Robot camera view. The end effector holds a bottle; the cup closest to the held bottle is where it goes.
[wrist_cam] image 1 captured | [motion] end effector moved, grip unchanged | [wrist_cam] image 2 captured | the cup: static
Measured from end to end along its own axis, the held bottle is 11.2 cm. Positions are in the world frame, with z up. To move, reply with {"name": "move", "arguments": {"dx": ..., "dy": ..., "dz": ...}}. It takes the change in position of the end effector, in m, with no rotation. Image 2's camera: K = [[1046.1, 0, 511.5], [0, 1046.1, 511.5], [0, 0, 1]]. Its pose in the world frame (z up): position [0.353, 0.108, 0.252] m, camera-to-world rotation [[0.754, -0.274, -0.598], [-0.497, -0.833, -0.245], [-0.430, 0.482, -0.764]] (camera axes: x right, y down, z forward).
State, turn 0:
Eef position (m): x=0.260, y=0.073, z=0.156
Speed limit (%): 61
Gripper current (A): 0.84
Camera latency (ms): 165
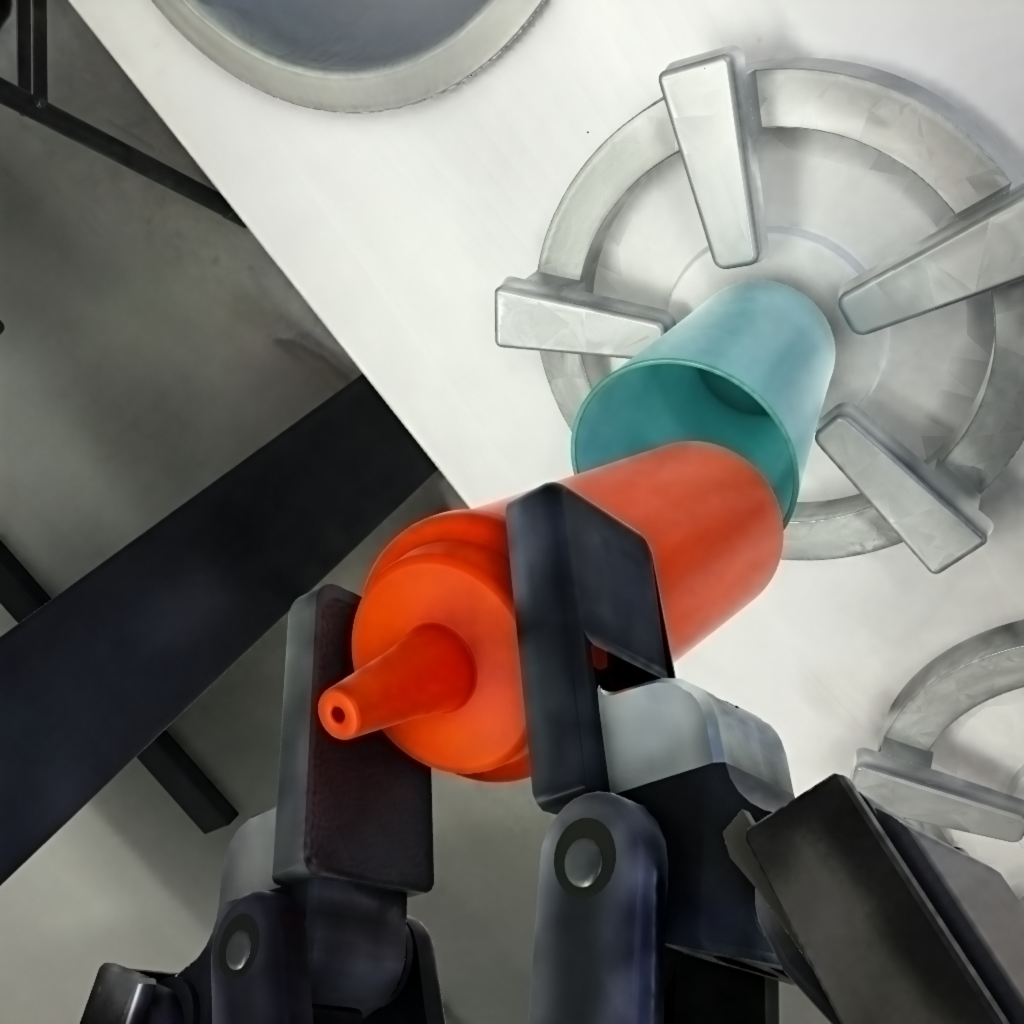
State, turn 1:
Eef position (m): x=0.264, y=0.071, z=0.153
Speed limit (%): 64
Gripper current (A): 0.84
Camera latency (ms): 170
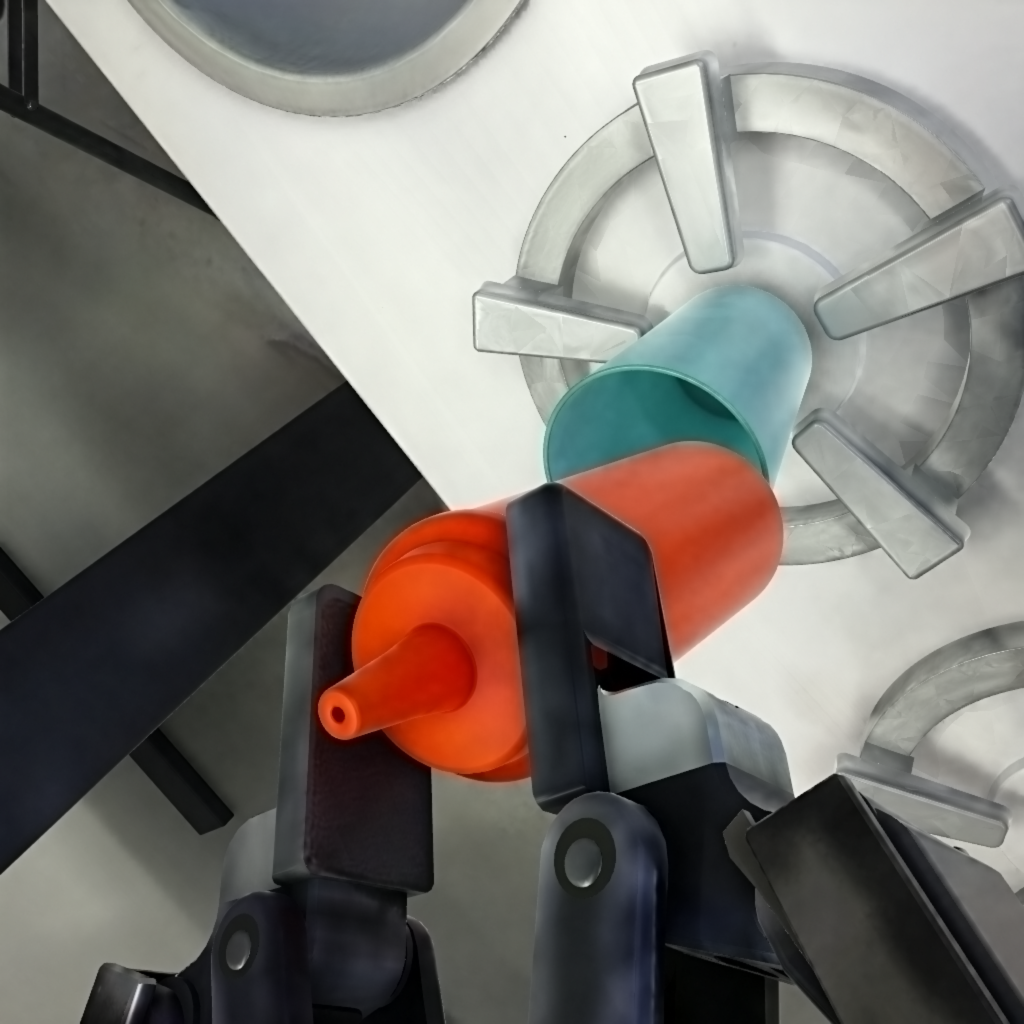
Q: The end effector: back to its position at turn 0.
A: {"name": "move", "arguments": {"dx": -0.004, "dy": 0.002, "dz": 0.003}}

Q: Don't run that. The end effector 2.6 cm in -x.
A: {"name": "move", "arguments": {"dx": -0.026, "dy": 0.000, "dz": 0.000}}

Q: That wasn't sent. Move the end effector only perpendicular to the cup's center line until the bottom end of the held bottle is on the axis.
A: {"name": "move", "arguments": {"dx": -0.008, "dy": 0.011, "dz": 0.000}}
